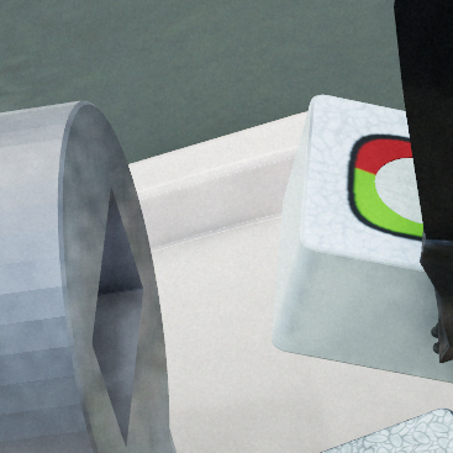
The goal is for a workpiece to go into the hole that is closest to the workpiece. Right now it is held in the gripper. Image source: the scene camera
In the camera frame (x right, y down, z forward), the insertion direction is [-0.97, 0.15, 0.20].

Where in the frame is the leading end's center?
(290, 218)

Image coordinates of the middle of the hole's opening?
(118, 315)

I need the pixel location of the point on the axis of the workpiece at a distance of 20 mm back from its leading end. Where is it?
(418, 243)

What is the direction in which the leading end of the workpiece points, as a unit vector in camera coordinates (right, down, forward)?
[-0.98, -0.19, -0.05]

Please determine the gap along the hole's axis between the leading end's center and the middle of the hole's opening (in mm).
32.1 mm

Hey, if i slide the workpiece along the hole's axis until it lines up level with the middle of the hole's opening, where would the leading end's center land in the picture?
(86, 247)

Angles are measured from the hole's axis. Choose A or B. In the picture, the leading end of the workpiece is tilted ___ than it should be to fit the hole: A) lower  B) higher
B

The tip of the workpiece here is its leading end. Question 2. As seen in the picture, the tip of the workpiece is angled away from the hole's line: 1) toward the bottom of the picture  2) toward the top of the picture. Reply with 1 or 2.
2

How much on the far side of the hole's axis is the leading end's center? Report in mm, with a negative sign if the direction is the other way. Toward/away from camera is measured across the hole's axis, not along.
-16.2

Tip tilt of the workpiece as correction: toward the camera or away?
As correction, the tip should be tilted 16° away from the camera.

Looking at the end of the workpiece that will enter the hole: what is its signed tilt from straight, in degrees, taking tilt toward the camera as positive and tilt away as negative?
16°

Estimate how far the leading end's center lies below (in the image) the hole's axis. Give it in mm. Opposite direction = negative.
-11.2

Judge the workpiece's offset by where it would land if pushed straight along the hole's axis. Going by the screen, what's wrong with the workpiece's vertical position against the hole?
It's high

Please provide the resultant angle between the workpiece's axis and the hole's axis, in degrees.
24 degrees
